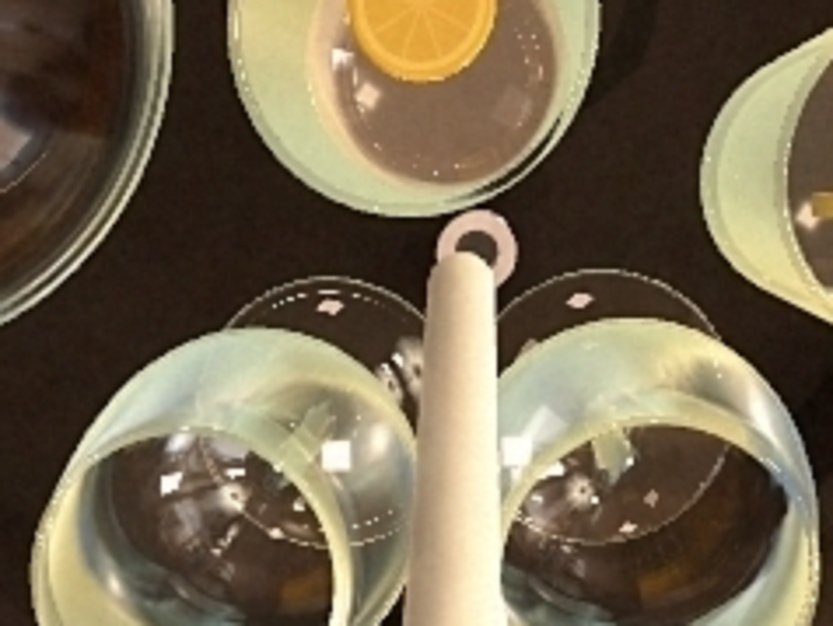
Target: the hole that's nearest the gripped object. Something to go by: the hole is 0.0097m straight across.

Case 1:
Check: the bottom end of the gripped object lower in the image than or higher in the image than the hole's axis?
higher
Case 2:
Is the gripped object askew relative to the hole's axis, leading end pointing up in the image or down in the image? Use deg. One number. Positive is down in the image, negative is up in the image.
-14
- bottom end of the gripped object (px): [461, 284]
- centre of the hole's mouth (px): [476, 252]
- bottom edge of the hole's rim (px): [475, 275]
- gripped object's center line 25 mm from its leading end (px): [459, 349]
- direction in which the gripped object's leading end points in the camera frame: [0.08, -0.49, 0.87]
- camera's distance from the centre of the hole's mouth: 46.4 cm
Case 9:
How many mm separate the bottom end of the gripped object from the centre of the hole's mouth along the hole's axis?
Unclear when looking along the axis: about 191 to 238 mm. A look from the side would help.
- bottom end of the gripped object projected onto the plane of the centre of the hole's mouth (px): [473, 245]
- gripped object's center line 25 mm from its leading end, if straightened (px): [458, 293]
